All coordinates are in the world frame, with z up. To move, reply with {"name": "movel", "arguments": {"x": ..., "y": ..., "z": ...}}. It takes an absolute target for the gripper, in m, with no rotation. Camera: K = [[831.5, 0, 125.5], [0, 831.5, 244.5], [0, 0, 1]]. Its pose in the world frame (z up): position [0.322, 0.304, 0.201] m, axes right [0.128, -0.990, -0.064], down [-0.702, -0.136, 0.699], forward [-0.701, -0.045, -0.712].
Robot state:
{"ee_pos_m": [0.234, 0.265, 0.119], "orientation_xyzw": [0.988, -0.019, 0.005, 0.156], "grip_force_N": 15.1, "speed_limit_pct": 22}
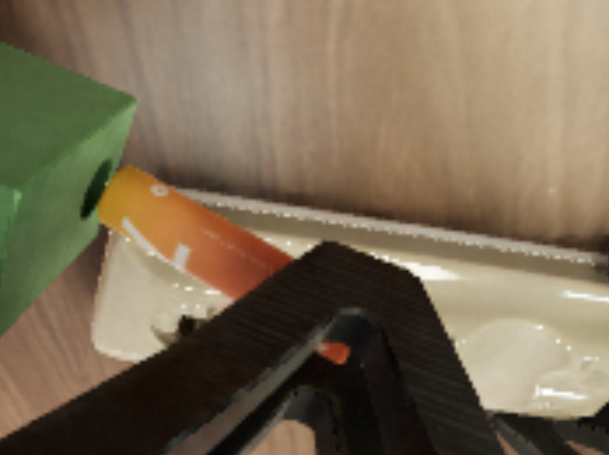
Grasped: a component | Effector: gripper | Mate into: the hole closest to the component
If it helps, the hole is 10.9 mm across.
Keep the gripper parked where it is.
{"name": "movel", "arguments": {"x": 0.234, "y": 0.265, "z": 0.119}}
